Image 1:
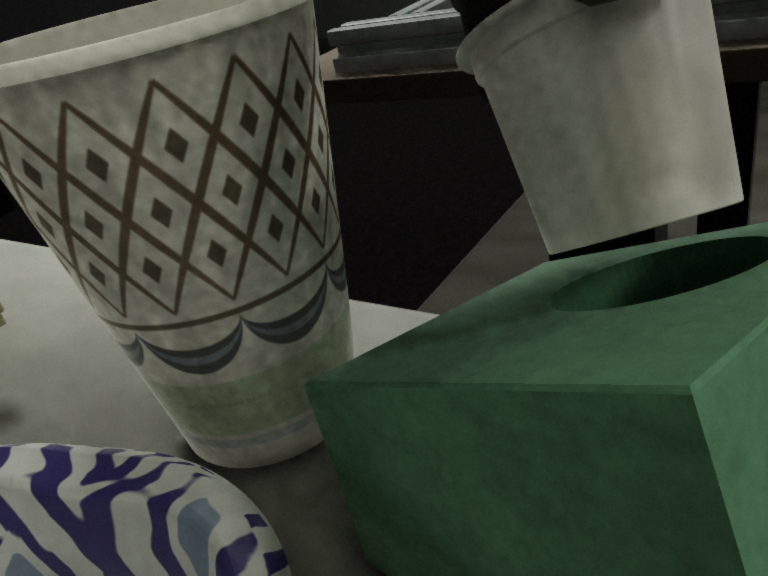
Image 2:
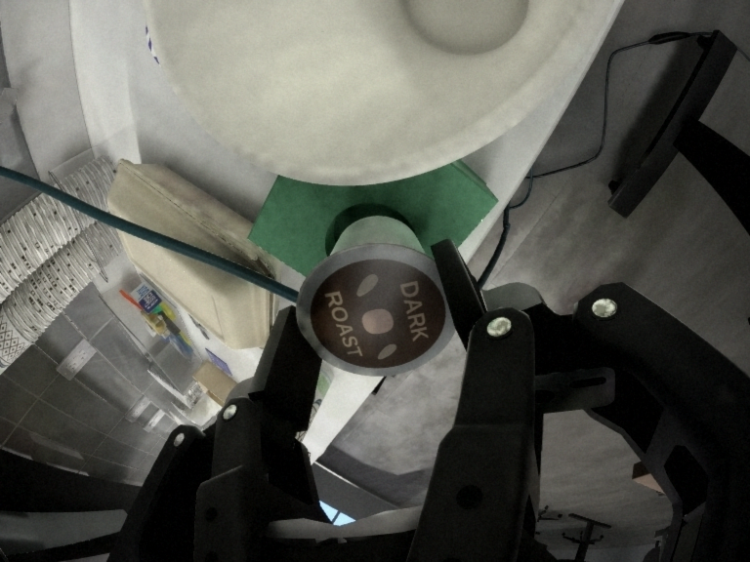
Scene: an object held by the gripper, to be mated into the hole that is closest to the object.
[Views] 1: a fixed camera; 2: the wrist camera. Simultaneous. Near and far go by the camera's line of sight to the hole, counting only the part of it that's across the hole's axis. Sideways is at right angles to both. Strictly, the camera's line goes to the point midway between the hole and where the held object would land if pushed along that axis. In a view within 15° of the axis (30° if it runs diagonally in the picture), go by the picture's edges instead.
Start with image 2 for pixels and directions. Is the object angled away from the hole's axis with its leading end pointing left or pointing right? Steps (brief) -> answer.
Leading end at (377, 256)
30 mm back along its center line: (377, 295)
If it were straight, that would be at (366, 293)
The difference has a component of 10.6 px right
At about 2.89 px/mm, that's 10.6 / 2.89 = 3.7 mm
Its tail end leans asin(3.7 / 30) = 7° that way, so its leading end points left
So: Left
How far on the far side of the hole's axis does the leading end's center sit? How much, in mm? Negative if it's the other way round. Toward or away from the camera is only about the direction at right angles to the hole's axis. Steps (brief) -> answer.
Image 2: leading end at (377, 256), hole at (370, 248)
Image 1: leading end at (641, 229), hole at (655, 272)
Let g be the gap along the axis, d the offset away from image 2's camera, and s the offset to the right in image 2
s ≈ 4.1 mm
In image 2 it looks 2.2 mm out along the axis: 0.43 g + 0.9 d - 0.03 s = 2.2
In image 1 it looks 9.0 mm out along the axis: 0.98 g - 0.05 d + 0.2 s = 9.0
Solving: g = 8.3 mm, d = -1.4 mm
So: -1.4
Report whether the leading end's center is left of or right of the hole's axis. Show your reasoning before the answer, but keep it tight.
Leading end at (377, 256), hole at (370, 248)
Gap along the axis ≈ 8.3 mm
Pushed straight in, it lands at (380, 248)
Its miss has a component of 9.1 px right
Scale that way ≈ 2.23 px/mm
Offset = 9.1 / 2.23 = 4.1 mm
So: Right
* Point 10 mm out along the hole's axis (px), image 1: (641, 223)
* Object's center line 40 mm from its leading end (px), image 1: (585, 35)
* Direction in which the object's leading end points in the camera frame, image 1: [0.28, 0.96, 0.00]
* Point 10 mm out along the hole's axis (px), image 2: (367, 258)
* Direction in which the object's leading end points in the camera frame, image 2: [0.01, -0.51, 0.86]
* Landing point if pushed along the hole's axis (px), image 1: (653, 268)
